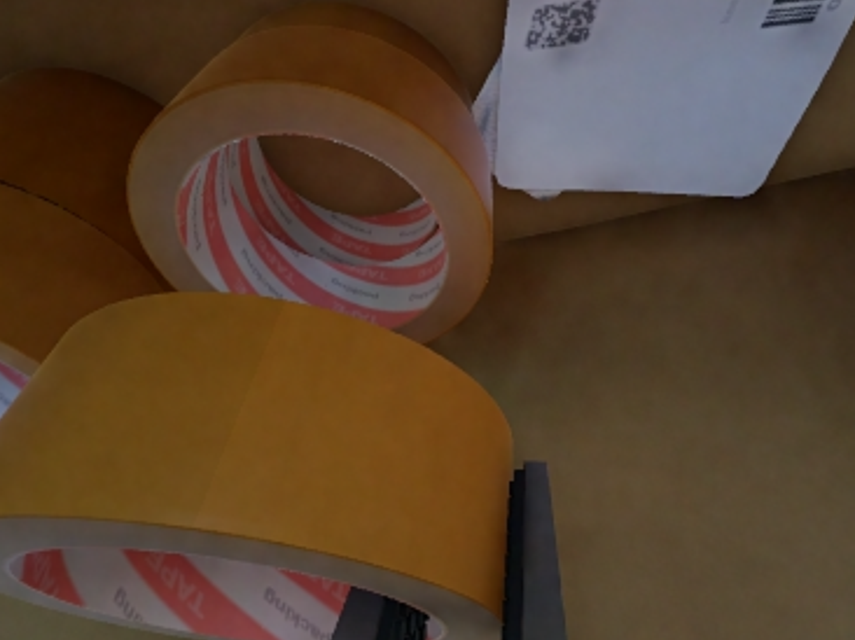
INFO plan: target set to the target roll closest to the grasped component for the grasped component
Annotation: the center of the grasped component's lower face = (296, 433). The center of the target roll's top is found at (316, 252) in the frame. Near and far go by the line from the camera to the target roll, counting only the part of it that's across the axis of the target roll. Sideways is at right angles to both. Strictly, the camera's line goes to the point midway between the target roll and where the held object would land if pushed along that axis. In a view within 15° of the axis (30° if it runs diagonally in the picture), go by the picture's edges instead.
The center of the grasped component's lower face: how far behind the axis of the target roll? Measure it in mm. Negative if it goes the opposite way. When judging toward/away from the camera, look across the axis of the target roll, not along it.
+9
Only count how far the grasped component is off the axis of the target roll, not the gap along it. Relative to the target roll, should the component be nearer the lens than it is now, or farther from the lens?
Nearer
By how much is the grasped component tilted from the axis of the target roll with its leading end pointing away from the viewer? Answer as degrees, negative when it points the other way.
-4
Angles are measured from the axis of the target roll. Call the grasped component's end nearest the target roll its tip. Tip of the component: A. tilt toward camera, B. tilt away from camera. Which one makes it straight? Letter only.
B
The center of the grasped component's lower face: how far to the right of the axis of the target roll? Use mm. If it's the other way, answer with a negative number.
+9
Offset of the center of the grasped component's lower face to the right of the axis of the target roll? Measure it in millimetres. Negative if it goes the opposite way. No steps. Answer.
+9
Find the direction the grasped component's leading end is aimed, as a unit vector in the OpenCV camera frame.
[0.07, -0.73, 0.68]
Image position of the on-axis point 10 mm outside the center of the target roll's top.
(308, 276)
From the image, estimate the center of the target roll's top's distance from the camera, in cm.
15.6 cm
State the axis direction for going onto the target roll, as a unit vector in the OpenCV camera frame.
[0.02, -0.69, 0.72]
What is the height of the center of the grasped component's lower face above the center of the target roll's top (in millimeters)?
51 mm
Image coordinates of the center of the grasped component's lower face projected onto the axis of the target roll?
(262, 406)
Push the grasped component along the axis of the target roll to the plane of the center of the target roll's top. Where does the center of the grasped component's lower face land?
(340, 280)
